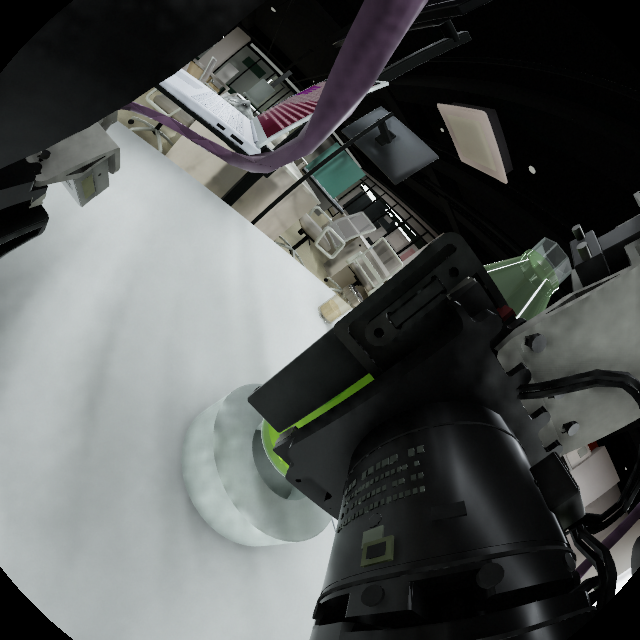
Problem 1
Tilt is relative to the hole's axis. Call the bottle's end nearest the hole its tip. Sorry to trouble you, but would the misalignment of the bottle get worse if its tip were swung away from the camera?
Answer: Yes
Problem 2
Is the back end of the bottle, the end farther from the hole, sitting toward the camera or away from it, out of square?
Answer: Toward the camera
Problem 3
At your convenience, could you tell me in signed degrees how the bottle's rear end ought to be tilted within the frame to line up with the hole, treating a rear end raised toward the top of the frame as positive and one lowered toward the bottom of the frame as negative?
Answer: -3°
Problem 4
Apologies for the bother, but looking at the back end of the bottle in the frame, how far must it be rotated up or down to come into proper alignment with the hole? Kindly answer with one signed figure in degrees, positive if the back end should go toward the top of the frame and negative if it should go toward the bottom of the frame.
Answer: -3°
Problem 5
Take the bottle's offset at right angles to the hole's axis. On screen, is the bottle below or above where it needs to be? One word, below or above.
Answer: above
